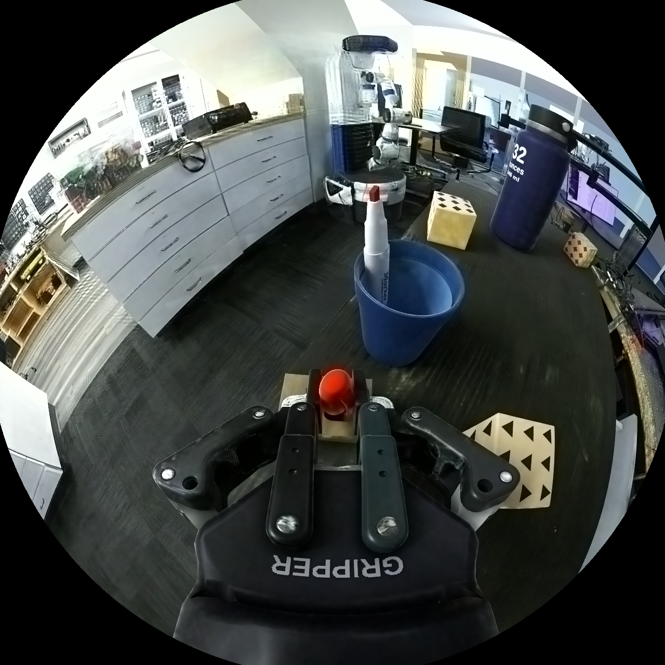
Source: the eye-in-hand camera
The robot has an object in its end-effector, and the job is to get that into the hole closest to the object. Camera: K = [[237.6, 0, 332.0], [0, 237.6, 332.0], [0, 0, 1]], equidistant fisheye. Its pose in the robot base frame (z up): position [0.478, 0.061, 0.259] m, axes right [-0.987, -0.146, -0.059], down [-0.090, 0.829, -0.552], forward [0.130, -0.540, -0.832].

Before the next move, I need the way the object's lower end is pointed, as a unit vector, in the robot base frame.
[0.02, -0.10, -0.99]
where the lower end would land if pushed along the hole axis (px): (339, 404)
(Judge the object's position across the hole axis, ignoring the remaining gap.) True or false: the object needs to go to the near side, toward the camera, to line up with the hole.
True
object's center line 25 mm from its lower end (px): (338, 395)
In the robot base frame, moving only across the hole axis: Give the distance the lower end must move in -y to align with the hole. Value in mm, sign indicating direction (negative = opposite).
-2.0
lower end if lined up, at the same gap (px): (339, 406)
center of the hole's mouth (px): (339, 407)
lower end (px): (339, 403)
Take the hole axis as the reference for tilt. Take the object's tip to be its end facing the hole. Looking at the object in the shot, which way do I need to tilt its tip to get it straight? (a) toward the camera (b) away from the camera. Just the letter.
a
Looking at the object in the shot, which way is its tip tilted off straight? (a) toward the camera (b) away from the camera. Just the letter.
b
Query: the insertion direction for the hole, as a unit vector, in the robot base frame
[0.00, 0.00, -1.00]
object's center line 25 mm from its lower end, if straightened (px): (338, 390)
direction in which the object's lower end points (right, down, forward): [0.05, 0.46, 0.89]
